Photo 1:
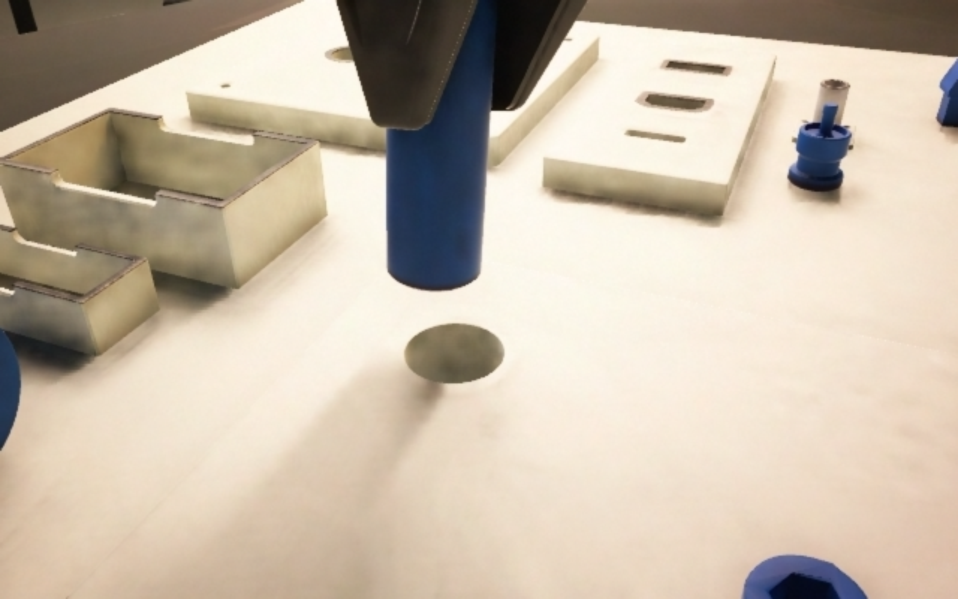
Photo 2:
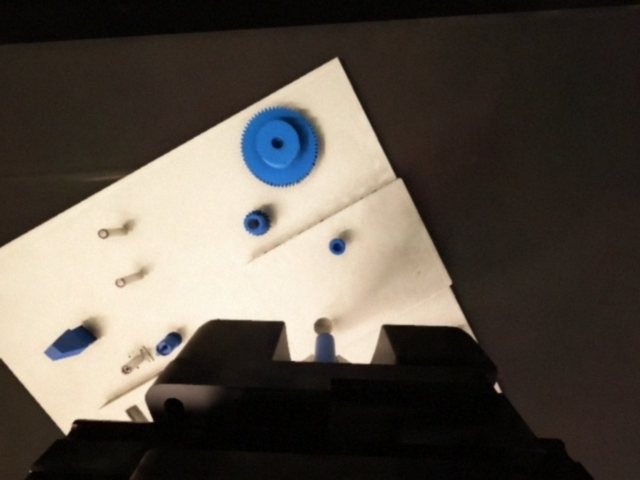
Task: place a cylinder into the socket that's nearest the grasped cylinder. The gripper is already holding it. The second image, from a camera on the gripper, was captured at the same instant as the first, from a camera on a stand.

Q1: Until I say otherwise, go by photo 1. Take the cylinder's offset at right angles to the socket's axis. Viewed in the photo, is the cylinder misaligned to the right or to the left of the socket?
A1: Left

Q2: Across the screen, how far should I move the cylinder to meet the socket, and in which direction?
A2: 2.9 mm to the right
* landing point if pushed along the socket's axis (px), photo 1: [437, 339]
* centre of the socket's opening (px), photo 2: [323, 326]
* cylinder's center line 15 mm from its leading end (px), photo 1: [436, 186]
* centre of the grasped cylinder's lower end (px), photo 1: [434, 269]
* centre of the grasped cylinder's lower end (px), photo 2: [325, 341]

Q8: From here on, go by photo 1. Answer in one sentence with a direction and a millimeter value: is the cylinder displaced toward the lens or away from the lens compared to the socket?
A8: It is displaced 3.9 mm away from the lens.

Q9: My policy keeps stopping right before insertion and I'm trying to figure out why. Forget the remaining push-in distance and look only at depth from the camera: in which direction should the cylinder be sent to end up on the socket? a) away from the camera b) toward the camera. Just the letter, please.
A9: b
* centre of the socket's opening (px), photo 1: [454, 351]
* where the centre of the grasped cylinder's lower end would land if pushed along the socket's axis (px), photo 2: [323, 332]

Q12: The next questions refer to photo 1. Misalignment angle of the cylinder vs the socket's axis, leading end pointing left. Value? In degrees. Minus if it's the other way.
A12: +4
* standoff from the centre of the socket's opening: 14.3 mm
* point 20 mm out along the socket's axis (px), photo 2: [325, 339]
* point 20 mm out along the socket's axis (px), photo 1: [451, 250]

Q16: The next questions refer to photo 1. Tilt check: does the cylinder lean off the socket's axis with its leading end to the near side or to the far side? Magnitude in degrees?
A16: 3 degrees to the near side

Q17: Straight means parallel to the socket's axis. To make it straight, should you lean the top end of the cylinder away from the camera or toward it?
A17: toward
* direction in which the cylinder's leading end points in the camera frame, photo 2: [0.02, -0.11, 0.99]
